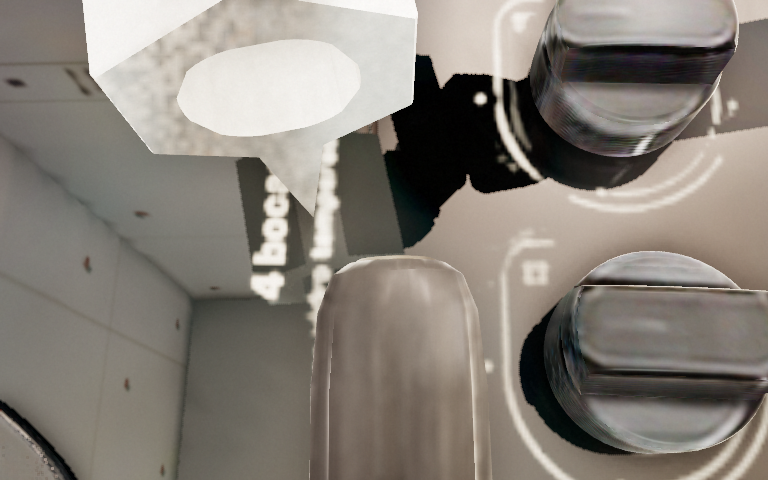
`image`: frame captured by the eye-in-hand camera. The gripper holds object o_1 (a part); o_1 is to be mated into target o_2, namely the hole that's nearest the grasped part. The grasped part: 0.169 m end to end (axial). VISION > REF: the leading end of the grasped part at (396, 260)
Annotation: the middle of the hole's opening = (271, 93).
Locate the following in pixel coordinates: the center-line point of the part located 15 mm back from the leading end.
(398, 360)
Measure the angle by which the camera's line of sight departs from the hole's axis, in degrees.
61
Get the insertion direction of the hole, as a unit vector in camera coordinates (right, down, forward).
[-0.20, -0.94, 0.28]
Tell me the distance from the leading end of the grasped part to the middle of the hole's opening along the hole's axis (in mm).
29.4
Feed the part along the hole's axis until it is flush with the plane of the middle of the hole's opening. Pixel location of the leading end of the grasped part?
(359, 90)
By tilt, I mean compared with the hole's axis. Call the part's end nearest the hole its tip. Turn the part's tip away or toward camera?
away
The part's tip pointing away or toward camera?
toward
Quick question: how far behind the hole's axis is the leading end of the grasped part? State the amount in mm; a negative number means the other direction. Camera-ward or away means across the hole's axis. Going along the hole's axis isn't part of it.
4.6
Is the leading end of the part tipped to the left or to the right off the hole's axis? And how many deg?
11 deg right
